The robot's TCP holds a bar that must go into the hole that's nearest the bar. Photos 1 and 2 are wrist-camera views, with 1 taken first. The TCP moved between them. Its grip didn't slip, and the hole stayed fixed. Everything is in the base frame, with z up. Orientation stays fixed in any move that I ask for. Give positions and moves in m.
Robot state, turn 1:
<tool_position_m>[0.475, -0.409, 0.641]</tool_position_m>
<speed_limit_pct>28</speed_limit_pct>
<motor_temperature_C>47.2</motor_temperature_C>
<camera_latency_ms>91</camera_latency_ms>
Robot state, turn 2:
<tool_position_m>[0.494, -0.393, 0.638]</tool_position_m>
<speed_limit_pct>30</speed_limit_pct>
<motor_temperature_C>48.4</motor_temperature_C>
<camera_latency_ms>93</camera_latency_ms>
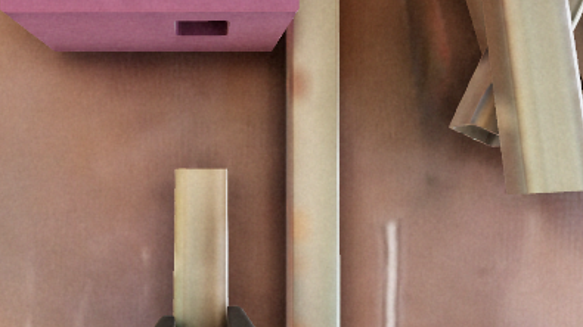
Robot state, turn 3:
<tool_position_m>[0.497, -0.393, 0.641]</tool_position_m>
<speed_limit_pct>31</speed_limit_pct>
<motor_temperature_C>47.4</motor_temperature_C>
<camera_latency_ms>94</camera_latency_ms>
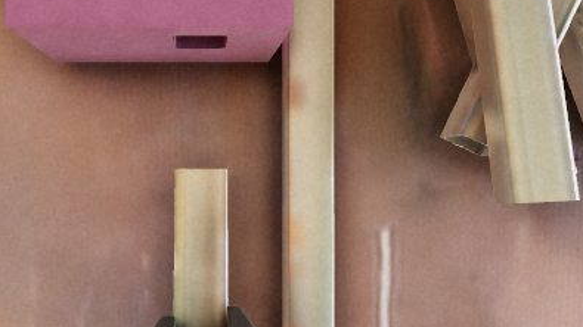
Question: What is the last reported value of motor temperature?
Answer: 47.4 C
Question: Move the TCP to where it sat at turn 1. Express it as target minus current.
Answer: [-0.022, -0.016, 0.000]
